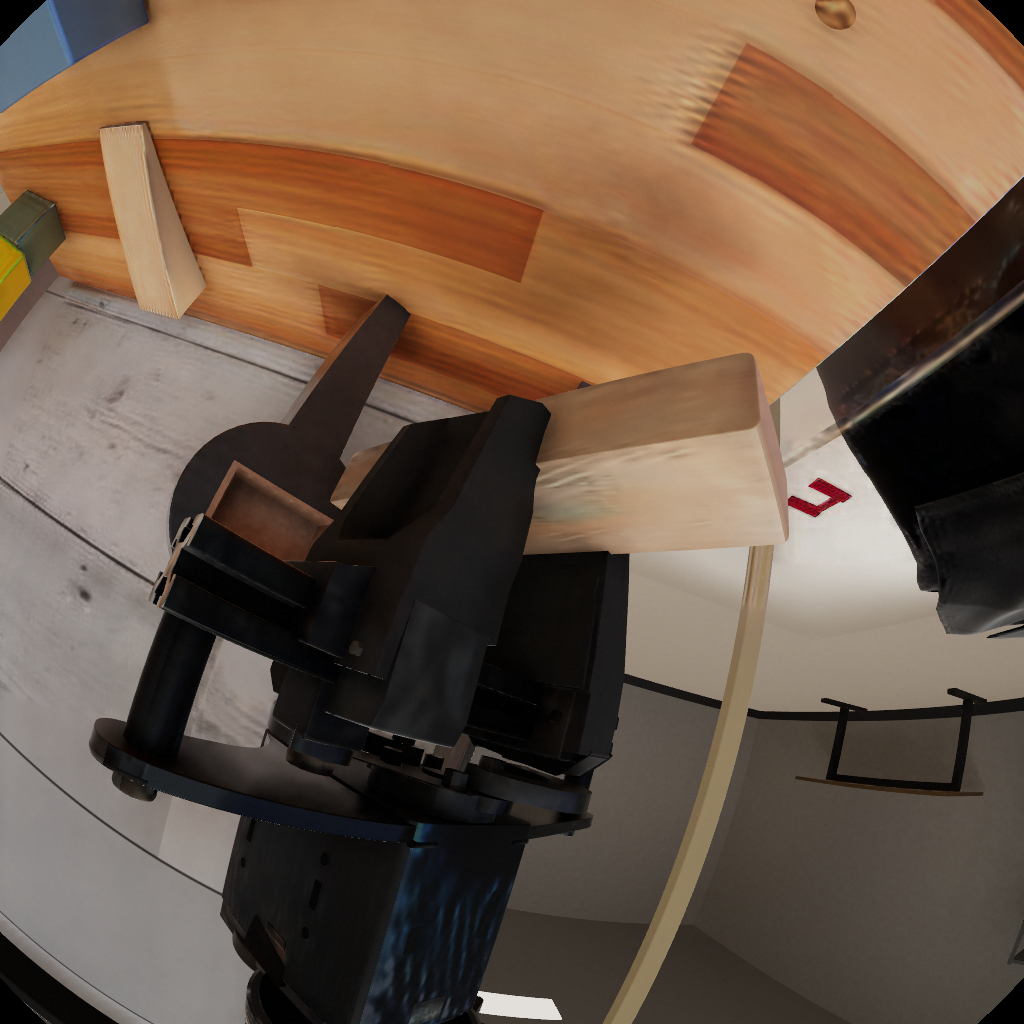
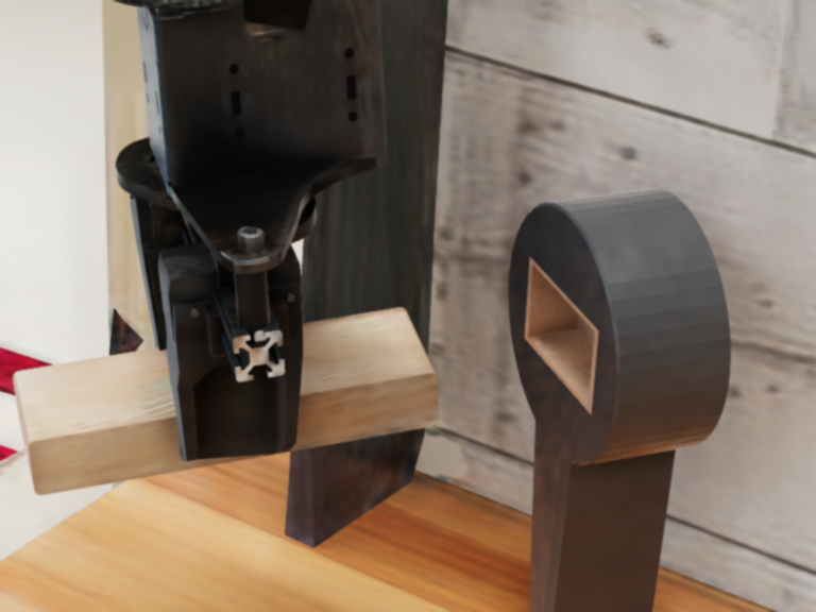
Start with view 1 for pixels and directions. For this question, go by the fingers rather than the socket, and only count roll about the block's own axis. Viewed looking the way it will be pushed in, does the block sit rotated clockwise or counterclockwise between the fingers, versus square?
clockwise
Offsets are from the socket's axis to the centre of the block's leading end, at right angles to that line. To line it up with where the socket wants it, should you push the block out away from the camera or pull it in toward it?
Pull in
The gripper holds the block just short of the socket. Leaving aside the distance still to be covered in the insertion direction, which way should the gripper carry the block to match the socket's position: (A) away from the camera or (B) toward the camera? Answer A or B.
B
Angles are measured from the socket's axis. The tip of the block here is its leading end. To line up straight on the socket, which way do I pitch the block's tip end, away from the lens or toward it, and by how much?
Away from the lens, 8.9°
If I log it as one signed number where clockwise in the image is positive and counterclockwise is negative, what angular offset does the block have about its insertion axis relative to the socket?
2.3°
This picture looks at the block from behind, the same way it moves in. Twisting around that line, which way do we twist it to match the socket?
Counterclockwise.
